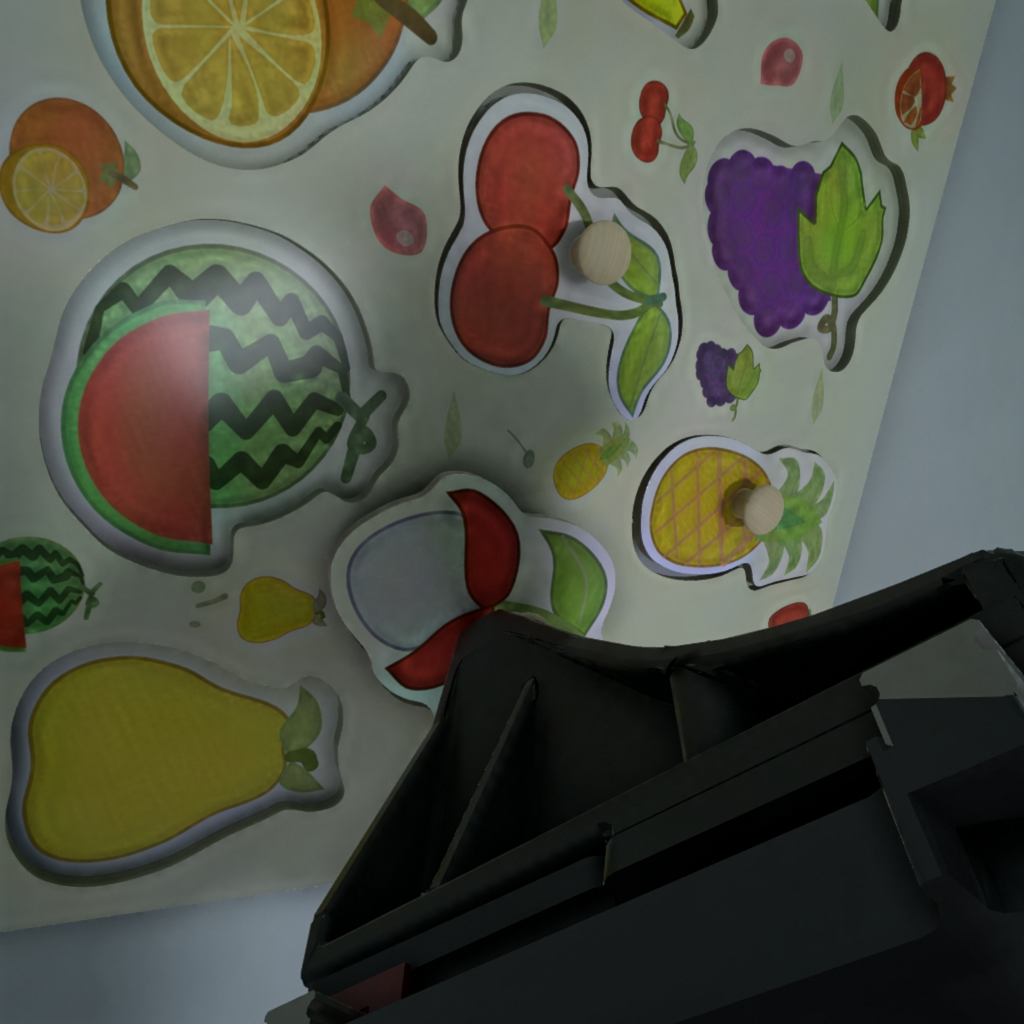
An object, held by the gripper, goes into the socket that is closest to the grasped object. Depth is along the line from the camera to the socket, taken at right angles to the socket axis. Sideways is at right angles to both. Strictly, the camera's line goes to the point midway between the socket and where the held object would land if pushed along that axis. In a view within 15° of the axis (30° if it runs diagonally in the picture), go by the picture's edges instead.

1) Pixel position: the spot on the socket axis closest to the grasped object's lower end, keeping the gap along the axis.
(505, 626)

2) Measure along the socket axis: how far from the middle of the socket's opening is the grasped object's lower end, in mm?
6.4 mm

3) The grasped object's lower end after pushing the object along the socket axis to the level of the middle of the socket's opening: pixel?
(480, 601)

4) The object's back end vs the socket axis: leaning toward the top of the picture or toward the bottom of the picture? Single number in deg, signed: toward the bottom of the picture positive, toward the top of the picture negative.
4

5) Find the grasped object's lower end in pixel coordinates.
(492, 610)

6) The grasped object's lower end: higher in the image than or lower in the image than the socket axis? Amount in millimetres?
higher, 1.0 mm

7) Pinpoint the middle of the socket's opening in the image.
(493, 616)

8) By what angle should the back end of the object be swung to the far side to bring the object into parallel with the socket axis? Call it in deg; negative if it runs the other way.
6

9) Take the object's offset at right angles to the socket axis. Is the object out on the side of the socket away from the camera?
No

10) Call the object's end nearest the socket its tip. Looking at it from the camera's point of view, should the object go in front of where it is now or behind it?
behind

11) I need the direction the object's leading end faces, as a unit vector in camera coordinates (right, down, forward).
[-0.35, -0.23, 0.91]

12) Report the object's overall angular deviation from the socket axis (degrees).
8°
